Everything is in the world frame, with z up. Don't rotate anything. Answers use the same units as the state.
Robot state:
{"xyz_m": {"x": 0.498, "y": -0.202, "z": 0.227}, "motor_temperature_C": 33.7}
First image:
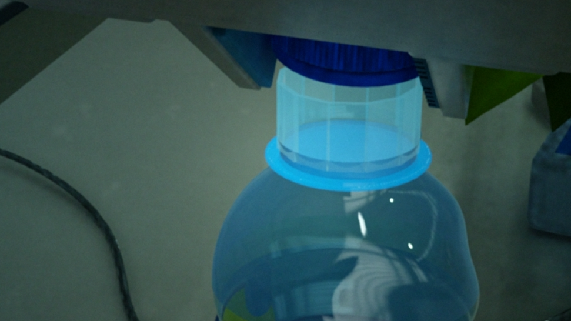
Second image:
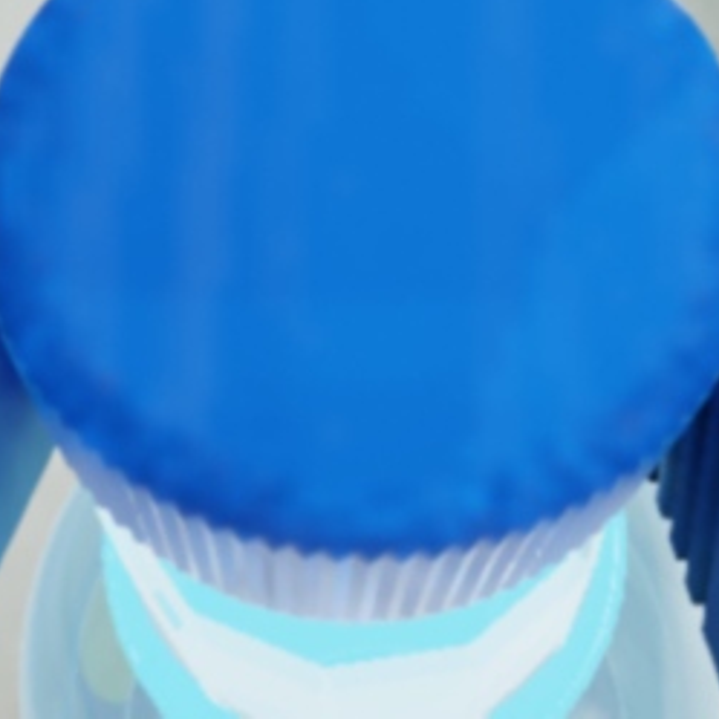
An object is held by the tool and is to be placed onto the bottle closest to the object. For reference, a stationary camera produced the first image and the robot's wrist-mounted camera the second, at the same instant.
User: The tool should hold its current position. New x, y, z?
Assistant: {"x": 0.498, "y": -0.202, "z": 0.227}
